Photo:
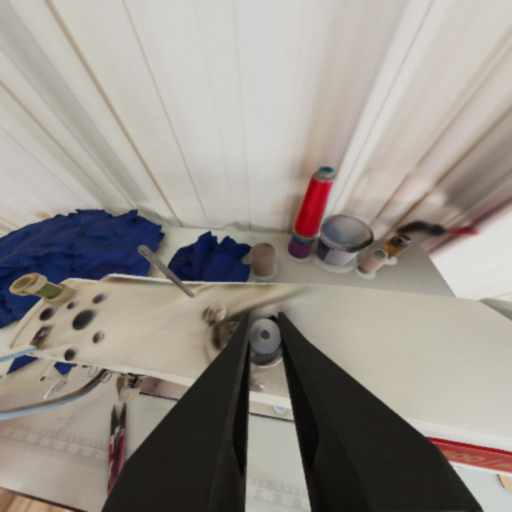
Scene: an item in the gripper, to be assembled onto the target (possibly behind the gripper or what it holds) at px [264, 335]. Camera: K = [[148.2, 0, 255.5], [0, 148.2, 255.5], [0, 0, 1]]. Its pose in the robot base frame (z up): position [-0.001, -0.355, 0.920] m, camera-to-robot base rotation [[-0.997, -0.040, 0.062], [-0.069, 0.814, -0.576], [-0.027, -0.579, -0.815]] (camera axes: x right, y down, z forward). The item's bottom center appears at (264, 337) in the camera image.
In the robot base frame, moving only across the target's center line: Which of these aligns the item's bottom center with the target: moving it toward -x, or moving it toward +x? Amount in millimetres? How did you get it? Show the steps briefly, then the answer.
Move to the right ≈ -0.2 mm, along [-1.00, -0.07, 0.00]
Move toward the bottom of the picture ≈ -1.6 mm, along [-0.07, 1.00, 0.00]
x: -0.2 × -1.0 + -1.6 × -0.07 = 0.3 mm
Final answer: 0.3 mm +x
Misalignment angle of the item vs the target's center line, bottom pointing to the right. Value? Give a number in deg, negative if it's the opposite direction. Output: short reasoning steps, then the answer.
Bottom at (264, 337)
10 mm back along its center line: (264, 334)
If it were straight, that would be at (265, 335)
The difference has a component of 0.2 px to the left
At about 1.54 px/mm, that's 0.2 / 1.54 = 0.1 mm
Its top leans asin(0.1 / 10) = 1° that way, so its bottom points to the right
Final answer: +1
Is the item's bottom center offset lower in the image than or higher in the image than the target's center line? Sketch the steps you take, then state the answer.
Bottom at (264, 337), target at (264, 335)
Gap along the axis ≈ 1.1 mm
Pushed straight on, it lands at (264, 337)
Its miss has a component of 2.5 px toward the bottom of the picture
Scale that way ≈ 1.58 px/mm
Offset = 2.5 / 1.58 = 1.6 mm
Final answer: Lower
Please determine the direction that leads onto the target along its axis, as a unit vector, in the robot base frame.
[0.00, 0.00, -1.00]
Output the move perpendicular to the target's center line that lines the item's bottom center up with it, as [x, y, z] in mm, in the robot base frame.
[0.3, -1.6, 0.0]
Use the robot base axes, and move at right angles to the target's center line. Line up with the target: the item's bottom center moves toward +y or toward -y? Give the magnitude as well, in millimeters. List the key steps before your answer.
Move to the right ≈ -0.2 mm, along [-1.00, -0.07, 0.00]
Move toward the bottom of the picture ≈ -1.6 mm, along [-0.07, 1.00, 0.00]
y: -0.2 × -0.07 + -1.6 × 1.0 = -1.6 mm
Final answer: 1.6 mm -y
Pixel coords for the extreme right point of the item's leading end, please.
(279, 337)
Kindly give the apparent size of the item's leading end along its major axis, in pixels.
34
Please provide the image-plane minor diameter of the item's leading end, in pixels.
30
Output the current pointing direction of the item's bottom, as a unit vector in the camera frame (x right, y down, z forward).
[0.04, 0.62, 0.79]
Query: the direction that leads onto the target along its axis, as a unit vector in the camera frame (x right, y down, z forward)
[0.03, 0.58, 0.82]
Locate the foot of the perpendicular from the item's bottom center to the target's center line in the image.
(264, 335)
